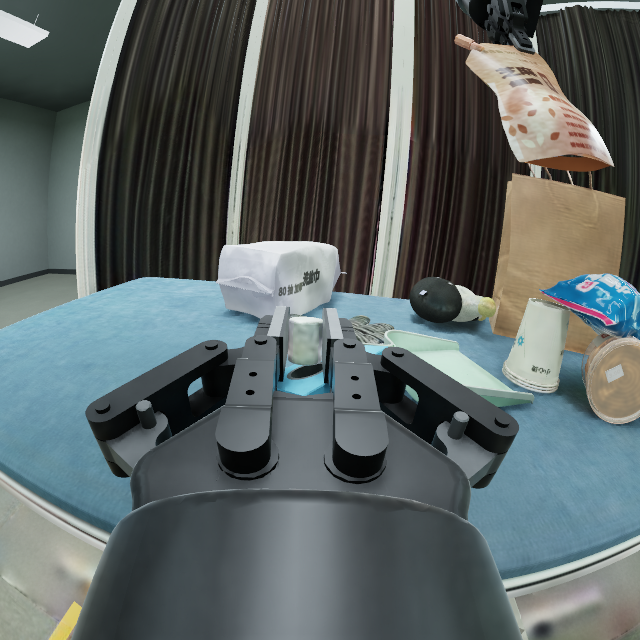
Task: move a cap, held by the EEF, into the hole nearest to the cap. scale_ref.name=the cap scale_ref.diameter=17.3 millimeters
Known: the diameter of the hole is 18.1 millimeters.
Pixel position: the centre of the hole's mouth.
(307, 370)
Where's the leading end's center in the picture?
(304, 360)
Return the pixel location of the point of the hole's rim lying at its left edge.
(290, 375)
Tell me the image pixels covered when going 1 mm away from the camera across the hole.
0.6
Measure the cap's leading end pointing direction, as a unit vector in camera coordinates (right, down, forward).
[-0.05, 0.99, 0.16]
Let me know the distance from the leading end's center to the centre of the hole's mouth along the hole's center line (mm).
5.5
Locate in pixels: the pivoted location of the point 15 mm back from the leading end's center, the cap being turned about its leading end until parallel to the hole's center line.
(296, 333)
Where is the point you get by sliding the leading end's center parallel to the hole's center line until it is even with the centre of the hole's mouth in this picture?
(307, 370)
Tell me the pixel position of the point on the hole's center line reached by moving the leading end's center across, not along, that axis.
(304, 360)
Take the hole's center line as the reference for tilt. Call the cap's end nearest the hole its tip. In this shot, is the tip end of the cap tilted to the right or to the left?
It's tilted to the left.
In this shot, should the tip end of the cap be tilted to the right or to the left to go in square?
It should be tilted to the right.
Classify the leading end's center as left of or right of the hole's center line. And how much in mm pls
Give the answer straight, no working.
0.0 mm
